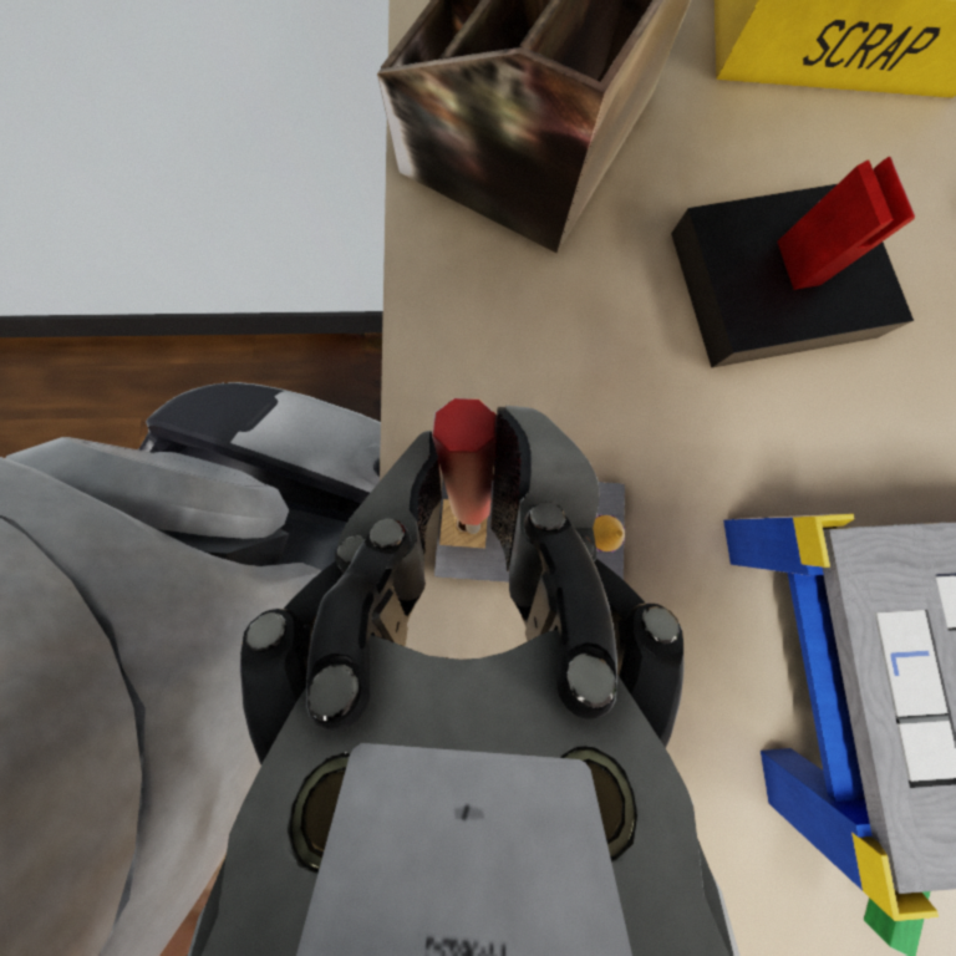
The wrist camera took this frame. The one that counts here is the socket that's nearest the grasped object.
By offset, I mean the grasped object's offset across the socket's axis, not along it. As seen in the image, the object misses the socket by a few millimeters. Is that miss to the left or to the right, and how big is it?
To the right, 5.9 mm
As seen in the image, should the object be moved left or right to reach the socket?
Left
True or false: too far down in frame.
True
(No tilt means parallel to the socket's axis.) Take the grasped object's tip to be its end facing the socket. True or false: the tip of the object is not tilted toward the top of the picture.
True
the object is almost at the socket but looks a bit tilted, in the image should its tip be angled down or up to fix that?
its tip should be angled up.
